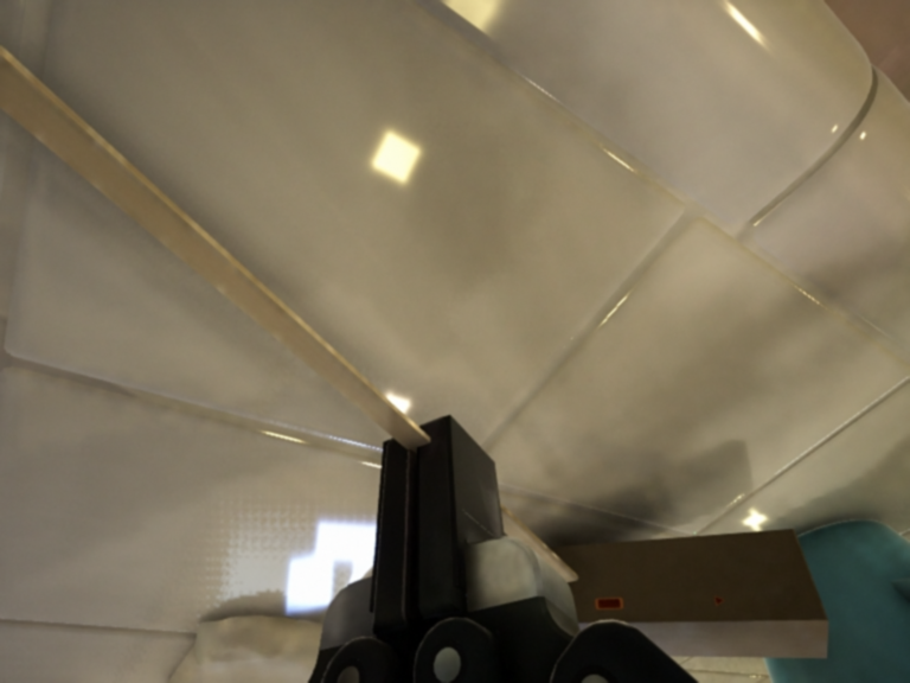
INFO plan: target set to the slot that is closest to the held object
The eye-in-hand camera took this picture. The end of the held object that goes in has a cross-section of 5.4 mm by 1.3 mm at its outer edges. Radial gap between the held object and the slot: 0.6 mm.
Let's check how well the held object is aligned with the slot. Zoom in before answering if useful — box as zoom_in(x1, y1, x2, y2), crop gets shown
zoom_in(510, 520, 640, 650)
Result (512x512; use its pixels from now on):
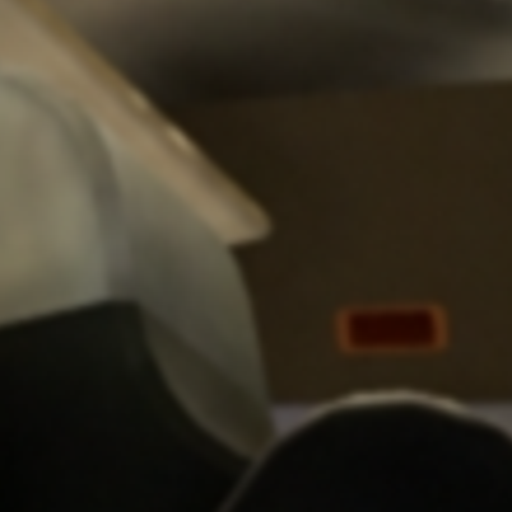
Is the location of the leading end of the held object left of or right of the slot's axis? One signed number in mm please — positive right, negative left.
-8.1
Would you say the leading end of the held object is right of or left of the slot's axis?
Left
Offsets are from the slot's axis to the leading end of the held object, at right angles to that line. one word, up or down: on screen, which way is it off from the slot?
up
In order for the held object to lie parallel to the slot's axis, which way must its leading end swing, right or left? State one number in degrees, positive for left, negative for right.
3
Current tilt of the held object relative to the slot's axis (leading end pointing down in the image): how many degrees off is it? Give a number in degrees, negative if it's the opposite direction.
-3
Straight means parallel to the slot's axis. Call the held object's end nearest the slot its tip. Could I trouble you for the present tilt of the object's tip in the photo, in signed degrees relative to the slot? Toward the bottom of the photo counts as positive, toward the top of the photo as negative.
-3°
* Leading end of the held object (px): (240, 233)
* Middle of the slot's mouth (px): (391, 328)
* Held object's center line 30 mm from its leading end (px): (87, 97)
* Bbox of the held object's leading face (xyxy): [207, 217, 274, 249]
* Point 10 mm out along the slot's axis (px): (356, 283)
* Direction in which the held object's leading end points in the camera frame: [0.50, 0.61, 0.62]
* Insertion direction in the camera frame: [0.45, 0.66, 0.60]
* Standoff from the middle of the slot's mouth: 9.6 mm
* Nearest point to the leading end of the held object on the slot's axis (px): (358, 285)
